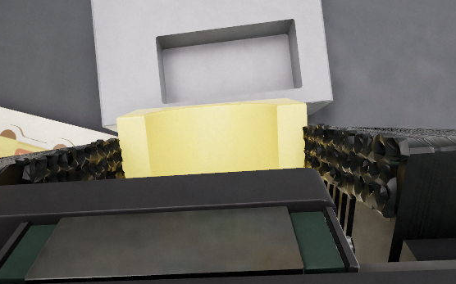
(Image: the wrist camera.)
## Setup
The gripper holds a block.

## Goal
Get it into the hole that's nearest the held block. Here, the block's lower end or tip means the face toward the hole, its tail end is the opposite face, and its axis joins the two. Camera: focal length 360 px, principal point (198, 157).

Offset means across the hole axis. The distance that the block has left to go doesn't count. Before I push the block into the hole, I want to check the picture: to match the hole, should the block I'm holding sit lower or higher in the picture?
higher

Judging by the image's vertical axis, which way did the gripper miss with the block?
Down

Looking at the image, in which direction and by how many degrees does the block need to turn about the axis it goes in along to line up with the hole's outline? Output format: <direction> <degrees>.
counterclockwise 2

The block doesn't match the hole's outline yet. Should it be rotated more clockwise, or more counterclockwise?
It should be rotated more counterclockwise.

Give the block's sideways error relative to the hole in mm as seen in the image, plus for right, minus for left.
-5.6 mm

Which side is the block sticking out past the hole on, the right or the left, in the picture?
left

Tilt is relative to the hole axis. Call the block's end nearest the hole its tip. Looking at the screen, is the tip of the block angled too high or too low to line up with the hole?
Too high
